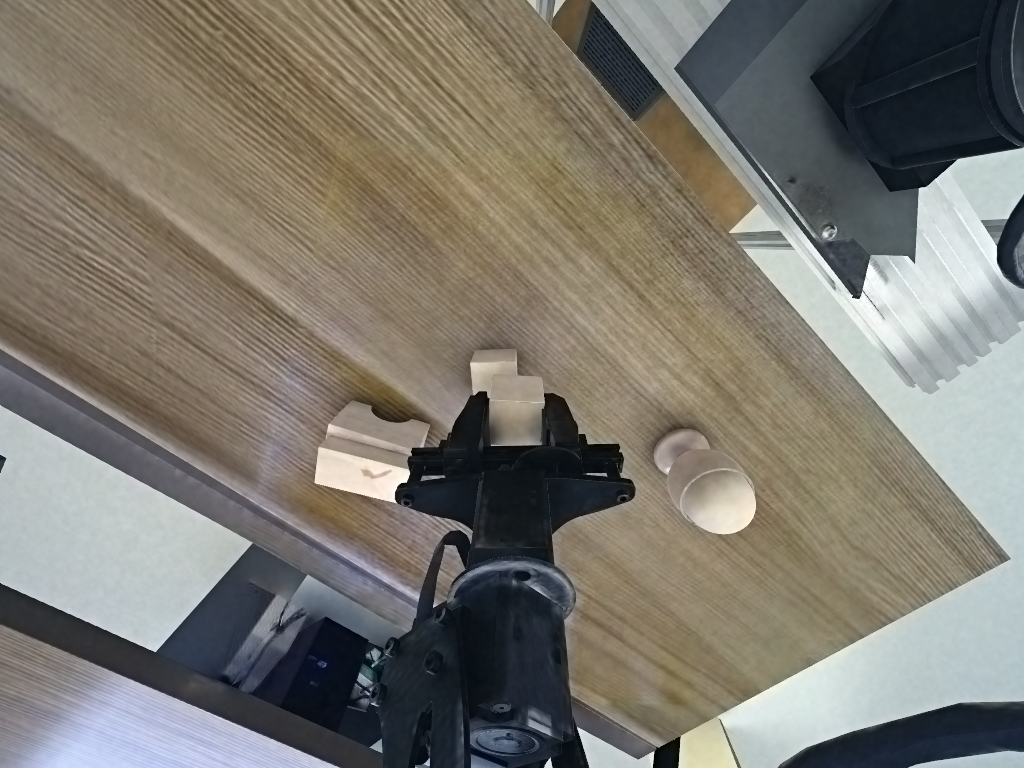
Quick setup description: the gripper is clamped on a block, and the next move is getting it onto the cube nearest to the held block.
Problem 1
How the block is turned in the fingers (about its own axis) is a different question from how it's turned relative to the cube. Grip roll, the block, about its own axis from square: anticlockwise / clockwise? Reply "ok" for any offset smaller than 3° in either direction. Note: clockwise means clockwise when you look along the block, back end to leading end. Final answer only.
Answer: Clockwise
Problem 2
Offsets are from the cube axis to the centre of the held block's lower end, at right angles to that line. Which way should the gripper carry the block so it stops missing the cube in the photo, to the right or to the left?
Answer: It should carry it to the left.
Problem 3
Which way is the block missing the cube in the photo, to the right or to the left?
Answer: It's missing it to the right.
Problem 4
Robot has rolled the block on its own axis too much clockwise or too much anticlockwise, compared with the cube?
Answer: clockwise
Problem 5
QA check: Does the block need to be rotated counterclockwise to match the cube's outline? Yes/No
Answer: Yes
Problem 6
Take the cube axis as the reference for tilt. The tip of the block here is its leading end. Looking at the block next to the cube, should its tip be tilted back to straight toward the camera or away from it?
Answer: Its tip should be tilted back away from the camera.
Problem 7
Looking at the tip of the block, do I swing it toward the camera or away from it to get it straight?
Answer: Away
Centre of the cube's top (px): (494, 383)
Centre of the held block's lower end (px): (515, 395)
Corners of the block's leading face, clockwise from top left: (492, 373), (541, 375), (537, 416), (491, 414)
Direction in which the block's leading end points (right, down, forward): [0.02, -0.48, 0.88]
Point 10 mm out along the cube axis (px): (493, 389)
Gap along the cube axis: 20 mm
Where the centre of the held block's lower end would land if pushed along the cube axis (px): (516, 384)
